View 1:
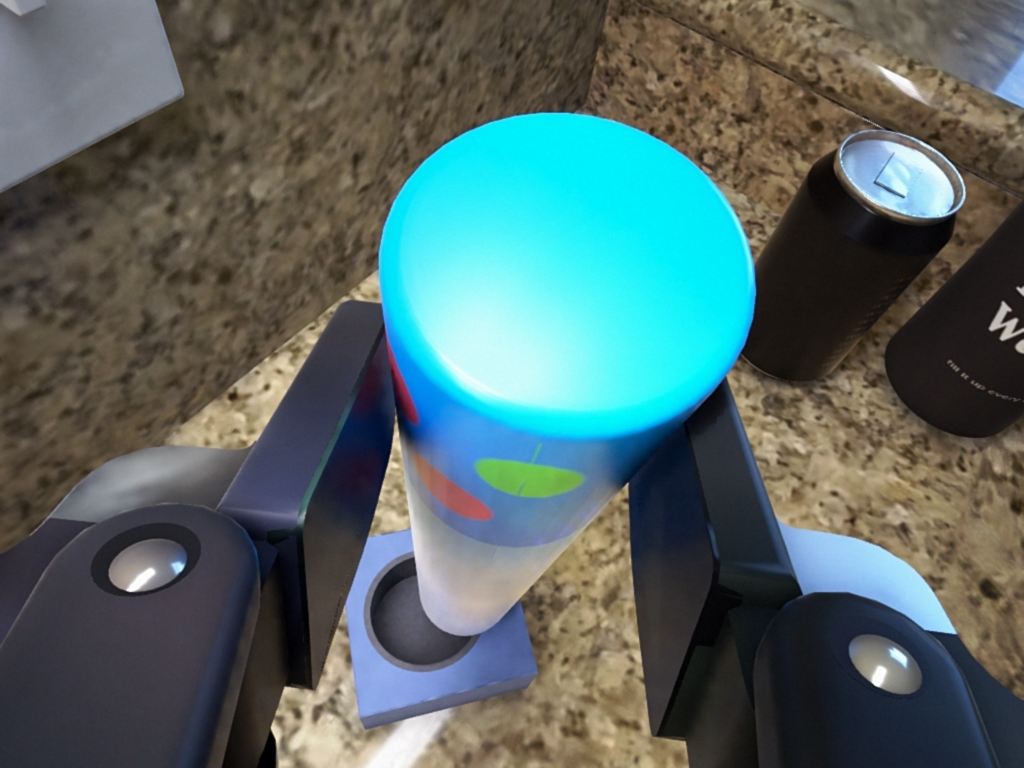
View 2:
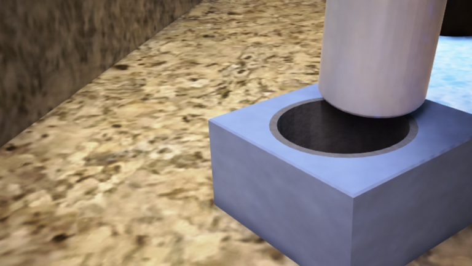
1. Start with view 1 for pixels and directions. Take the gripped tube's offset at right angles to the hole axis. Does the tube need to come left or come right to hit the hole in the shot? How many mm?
Left, 14.1 mm

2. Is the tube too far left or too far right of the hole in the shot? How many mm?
Right, 14.1 mm

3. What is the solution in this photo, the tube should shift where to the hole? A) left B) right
A

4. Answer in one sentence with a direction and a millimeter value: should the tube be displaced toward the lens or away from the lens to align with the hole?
It should be displaced 7.3 mm toward the lens.

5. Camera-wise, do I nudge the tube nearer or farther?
nearer

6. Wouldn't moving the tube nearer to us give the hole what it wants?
Yes

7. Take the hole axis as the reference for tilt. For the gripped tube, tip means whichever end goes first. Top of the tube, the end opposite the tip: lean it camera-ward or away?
Away

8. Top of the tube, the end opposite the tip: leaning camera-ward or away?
Camera-ward
